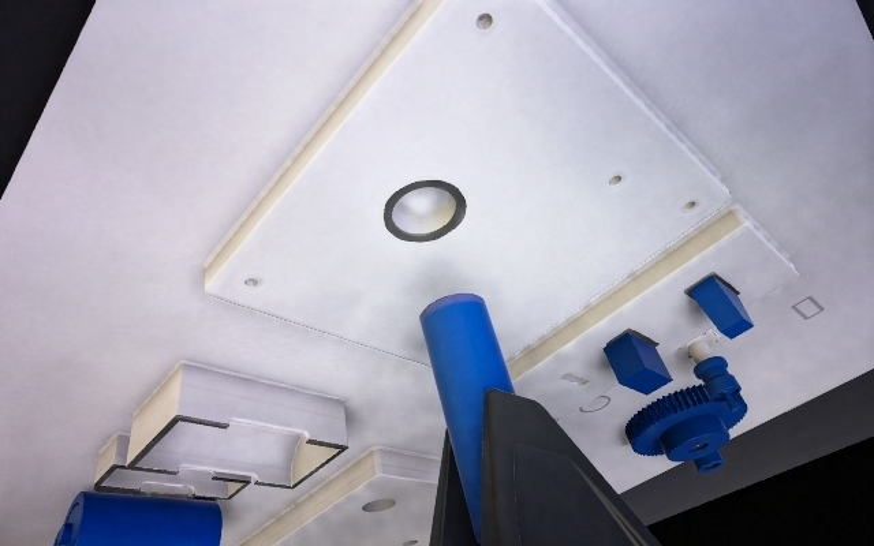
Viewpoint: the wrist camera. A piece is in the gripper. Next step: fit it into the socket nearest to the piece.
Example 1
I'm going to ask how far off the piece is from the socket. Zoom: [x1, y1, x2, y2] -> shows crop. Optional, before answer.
[220, 30, 620, 430]
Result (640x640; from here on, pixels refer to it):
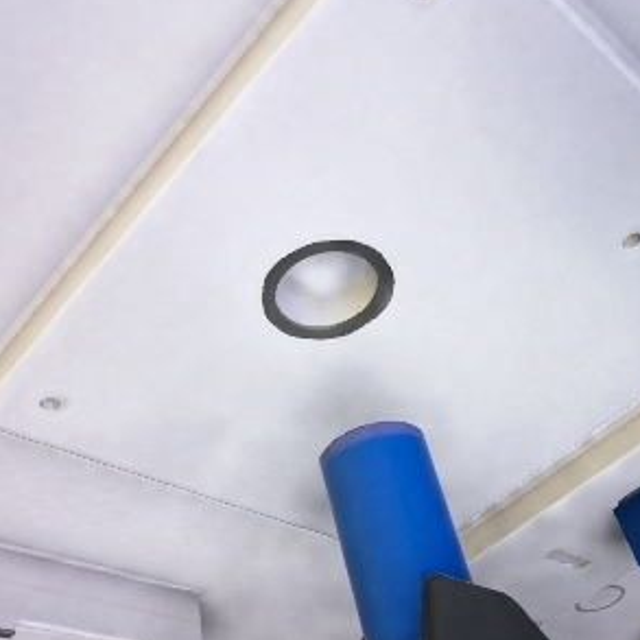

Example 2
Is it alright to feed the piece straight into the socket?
No. Tilt the piece's rear end 9.2° toward the viewer, pivoting on its leading end. Move the piece 3.8 mm toward the viewer. Then slide it straight in.

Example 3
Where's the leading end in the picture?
[371, 448]

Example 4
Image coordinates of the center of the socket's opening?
[327, 292]

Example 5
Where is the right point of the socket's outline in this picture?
[378, 278]

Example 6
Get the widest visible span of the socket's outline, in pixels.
105 px

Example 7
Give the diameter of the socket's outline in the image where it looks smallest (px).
76 px

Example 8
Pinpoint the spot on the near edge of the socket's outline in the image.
[317, 253]

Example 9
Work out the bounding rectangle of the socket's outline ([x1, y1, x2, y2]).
[275, 251, 378, 330]

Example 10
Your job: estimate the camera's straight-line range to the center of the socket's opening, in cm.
15.0 cm

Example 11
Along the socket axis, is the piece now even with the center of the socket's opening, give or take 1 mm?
No

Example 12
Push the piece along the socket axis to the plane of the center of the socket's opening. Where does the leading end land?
[333, 308]

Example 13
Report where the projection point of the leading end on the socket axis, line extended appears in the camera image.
[365, 433]

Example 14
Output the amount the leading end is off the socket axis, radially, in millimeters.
3.8 mm

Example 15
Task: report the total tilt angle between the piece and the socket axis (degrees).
9.3°
